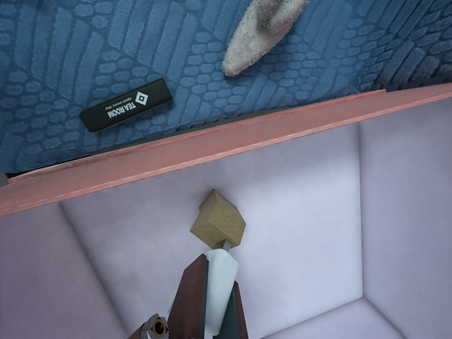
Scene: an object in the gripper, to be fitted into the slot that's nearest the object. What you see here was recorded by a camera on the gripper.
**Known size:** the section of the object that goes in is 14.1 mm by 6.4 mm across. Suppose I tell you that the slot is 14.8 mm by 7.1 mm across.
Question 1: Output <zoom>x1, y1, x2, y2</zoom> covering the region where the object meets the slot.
<zoom>170, 210, 270, 310</zoom>
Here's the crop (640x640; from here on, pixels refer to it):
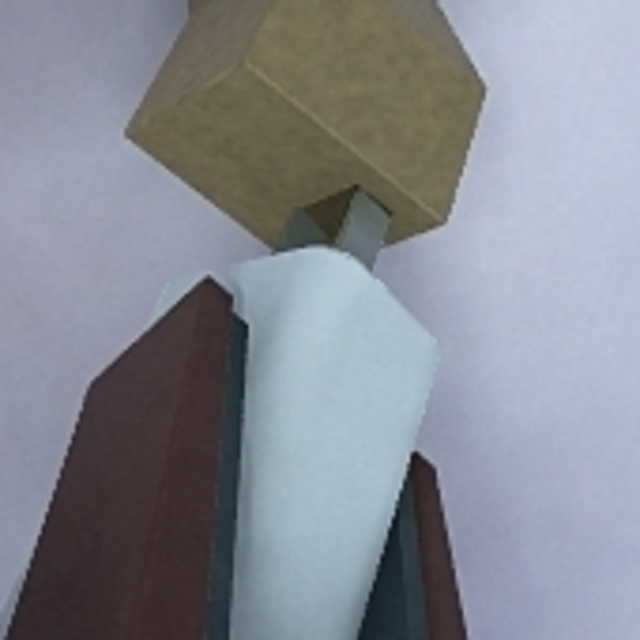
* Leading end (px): [340, 212]
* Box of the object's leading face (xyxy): [291, 188, 391, 235]
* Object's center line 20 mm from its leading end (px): [287, 344]
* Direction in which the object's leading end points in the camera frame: [0.33, -0.53, 0.78]
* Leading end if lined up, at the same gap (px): [341, 220]
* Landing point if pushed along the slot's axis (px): [343, 204]
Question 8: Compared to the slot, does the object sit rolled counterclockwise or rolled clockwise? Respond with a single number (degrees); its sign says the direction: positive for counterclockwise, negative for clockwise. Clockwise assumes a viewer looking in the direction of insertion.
-9
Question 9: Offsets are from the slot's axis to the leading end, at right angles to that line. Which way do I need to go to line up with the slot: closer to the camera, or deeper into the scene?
Deeper into the scene.
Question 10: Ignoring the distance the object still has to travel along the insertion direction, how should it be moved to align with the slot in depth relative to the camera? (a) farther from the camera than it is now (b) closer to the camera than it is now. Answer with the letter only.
a
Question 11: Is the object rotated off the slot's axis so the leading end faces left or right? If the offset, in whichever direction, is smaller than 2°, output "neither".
neither
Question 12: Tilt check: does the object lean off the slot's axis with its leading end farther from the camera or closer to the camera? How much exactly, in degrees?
3° farther
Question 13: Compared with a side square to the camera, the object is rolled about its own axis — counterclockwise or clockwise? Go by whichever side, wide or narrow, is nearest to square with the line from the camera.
Clockwise
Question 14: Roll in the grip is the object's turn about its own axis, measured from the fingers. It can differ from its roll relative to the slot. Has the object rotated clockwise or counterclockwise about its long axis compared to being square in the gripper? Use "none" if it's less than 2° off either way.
Clockwise
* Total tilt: 3°
